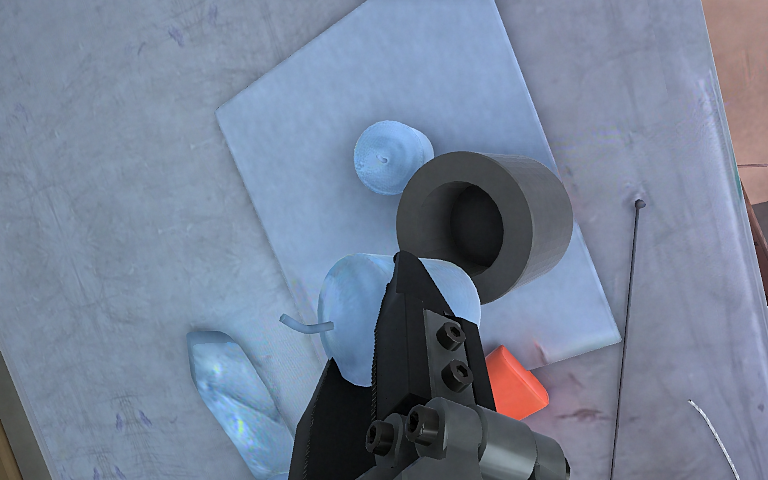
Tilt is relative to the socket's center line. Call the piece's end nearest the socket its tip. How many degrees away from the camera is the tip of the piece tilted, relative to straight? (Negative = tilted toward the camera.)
-5°
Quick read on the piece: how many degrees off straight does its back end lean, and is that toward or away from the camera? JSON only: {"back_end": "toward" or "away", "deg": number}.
{"back_end": "away", "deg": 5}
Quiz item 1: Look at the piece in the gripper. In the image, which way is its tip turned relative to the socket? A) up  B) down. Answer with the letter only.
B
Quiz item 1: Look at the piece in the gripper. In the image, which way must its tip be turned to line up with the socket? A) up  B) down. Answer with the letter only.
A
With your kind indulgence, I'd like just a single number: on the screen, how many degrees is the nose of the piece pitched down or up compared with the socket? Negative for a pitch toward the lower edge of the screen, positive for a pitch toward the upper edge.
-10°
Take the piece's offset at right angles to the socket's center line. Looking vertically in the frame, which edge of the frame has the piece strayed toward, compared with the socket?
The bottom edge
